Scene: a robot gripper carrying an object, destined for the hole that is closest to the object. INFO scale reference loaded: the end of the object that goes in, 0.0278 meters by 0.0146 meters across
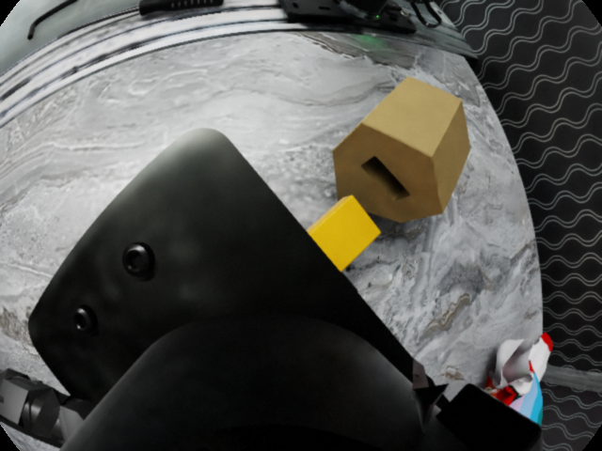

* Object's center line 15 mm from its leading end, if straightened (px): x=347, y=233

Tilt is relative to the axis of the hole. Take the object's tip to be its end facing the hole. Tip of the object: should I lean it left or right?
Left.

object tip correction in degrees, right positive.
-9
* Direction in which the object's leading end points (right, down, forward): [0.74, -0.66, 0.14]
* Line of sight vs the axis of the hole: 53 deg
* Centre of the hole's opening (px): x=385, y=179
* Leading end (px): x=362, y=214

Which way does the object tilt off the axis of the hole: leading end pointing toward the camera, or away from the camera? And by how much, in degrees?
7 deg toward

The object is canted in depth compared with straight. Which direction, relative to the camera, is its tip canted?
Toward the camera
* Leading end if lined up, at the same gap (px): x=369, y=201

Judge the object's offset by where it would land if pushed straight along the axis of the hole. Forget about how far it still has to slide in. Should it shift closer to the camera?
Yes

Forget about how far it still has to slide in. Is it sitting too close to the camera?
No
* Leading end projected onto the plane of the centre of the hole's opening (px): x=377, y=194
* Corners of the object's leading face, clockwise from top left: x=343, y=196, x=352, y=193, x=382, y=232, x=370, y=232
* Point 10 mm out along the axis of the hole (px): x=376, y=192

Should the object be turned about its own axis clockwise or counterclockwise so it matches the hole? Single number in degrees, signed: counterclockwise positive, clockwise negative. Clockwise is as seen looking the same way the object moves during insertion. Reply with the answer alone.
+1
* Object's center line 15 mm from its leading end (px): x=344, y=231
